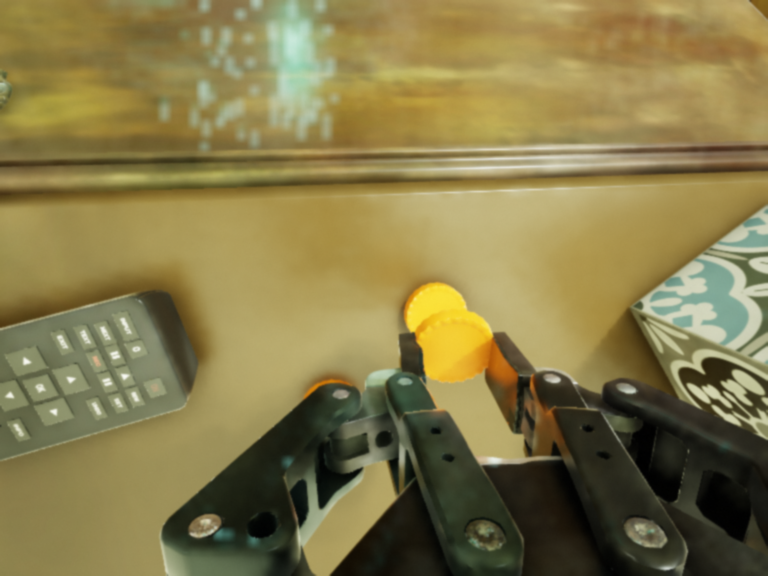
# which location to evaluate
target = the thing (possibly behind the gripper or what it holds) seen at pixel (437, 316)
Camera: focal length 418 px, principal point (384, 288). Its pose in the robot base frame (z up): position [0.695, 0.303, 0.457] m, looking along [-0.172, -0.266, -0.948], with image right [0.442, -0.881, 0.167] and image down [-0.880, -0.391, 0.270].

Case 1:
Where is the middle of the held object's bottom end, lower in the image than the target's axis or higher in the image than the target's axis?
Higher
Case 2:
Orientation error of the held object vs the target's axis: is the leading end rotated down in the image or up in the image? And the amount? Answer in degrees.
15° up
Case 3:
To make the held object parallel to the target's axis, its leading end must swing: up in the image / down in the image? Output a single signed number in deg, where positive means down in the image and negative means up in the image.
15
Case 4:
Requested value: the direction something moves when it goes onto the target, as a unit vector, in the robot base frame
[0.00, 0.00, -1.00]
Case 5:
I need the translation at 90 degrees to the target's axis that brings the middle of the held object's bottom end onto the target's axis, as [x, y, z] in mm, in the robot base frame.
[-1.8, -10.2, 0.0]
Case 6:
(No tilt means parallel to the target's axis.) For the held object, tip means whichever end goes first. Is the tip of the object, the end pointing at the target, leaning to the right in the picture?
Yes
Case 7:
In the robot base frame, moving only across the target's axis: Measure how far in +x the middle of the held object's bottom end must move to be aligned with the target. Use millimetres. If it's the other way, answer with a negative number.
-1.8
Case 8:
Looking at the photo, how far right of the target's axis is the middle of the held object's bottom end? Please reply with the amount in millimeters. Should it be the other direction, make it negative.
-8.3
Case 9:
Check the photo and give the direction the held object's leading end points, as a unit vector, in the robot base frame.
[0.30, -0.02, -0.95]
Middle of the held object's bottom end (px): (451, 341)
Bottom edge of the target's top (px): (436, 345)
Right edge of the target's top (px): (467, 314)
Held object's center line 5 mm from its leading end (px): (453, 349)
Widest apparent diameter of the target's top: 63 px
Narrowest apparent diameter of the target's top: 56 px
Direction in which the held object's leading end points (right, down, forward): [-0.01, -0.51, 0.86]
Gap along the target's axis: 46.7 mm
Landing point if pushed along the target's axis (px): (421, 305)
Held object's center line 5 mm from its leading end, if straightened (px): (455, 346)
